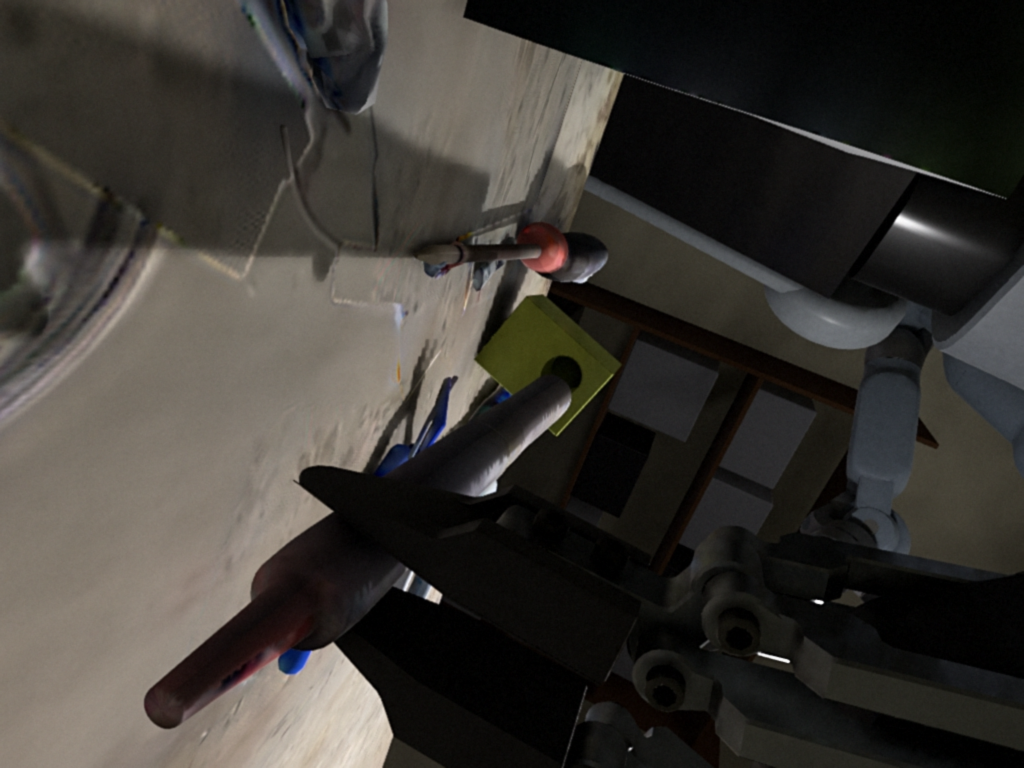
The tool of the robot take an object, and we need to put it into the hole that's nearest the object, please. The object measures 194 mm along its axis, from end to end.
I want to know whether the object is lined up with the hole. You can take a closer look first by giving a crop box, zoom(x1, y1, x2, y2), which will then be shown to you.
zoom(470, 320, 630, 480)
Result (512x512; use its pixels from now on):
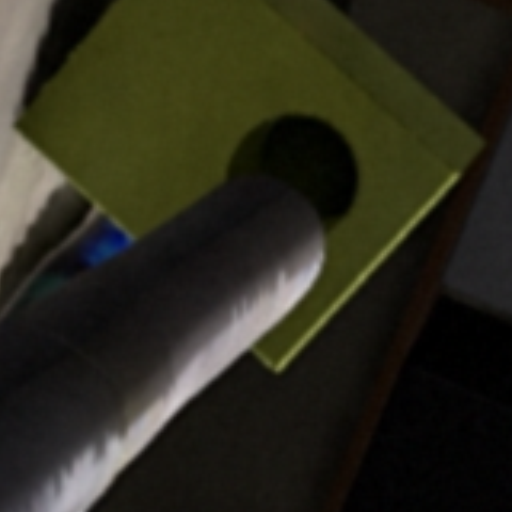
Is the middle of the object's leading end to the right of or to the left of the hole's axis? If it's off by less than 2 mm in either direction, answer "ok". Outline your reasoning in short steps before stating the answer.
Leading end at (253, 243), hole at (290, 179)
Gap along the axis ≈ 47.3 mm
Pushed straight in, it lands at (322, 188)
Its miss has a component of 32.0 px right
Scale that way ≈ 6.69 px/mm
Offset = 32.0 / 6.69 = 4.8 mm
Final answer: right
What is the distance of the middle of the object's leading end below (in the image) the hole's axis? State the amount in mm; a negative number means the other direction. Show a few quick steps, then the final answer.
Leading end at (253, 243), hole at (290, 179)
Gap along the axis ≈ 47.3 mm
Pushed straight in, it lands at (322, 188)
Its miss has a component of 7.8 px toward the bottom of the picture
Scale that way ≈ 6.7 px/mm
Offset = 7.8 / 6.7 = 1.2 mm
Final answer: 1.2
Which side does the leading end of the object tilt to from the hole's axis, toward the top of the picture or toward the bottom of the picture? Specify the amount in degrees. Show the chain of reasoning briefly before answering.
Leading end at (253, 243)
50 mm back along its center line: (144, 334)
If it were straight, that would be at (148, 328)
The difference has a component of 6.2 px toward the bottom of the picture
At about 9.6 px/mm, that's 6.2 / 9.6 = 0.6 mm
Its tail end leans asin(0.6 / 50) = 1° that way, so its leading end points toward the top of the picture
Final answer: 1° up
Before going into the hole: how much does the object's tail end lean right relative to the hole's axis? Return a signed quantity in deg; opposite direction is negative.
-1
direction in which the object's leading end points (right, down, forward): [0.28, -0.17, 0.95]
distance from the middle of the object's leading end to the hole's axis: 4.9 mm
